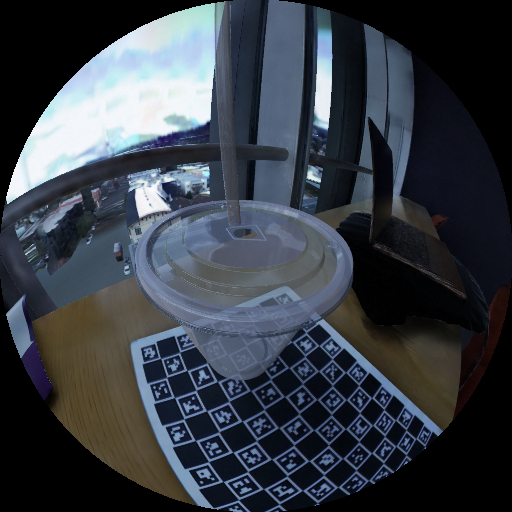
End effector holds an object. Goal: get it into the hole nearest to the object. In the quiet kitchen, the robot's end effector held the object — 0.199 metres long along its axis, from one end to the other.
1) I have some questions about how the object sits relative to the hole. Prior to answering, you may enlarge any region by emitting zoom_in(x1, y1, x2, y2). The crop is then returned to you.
zoom_in(190, 140, 300, 250)
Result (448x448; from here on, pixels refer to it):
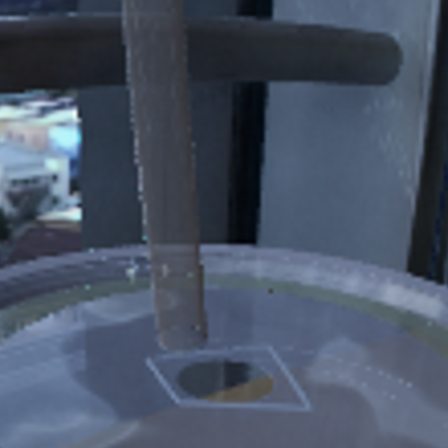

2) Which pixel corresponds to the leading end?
(183, 339)

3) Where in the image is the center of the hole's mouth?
(239, 373)

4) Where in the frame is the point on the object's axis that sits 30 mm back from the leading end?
(159, 90)

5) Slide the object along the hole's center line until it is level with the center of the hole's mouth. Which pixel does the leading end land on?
(183, 352)

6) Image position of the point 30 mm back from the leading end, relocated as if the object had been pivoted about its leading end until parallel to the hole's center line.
(188, 84)

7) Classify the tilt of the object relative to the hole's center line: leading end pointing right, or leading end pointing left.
right

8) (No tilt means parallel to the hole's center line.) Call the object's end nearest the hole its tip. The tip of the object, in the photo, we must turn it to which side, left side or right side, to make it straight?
left

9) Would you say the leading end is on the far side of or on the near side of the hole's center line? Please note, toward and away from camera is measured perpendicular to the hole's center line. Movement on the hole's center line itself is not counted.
far side

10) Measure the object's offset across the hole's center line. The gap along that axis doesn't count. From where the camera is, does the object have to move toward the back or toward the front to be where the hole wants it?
front

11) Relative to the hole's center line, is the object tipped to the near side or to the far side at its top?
near side

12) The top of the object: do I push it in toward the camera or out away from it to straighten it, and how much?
Out away from the camera, 8.4 degrees
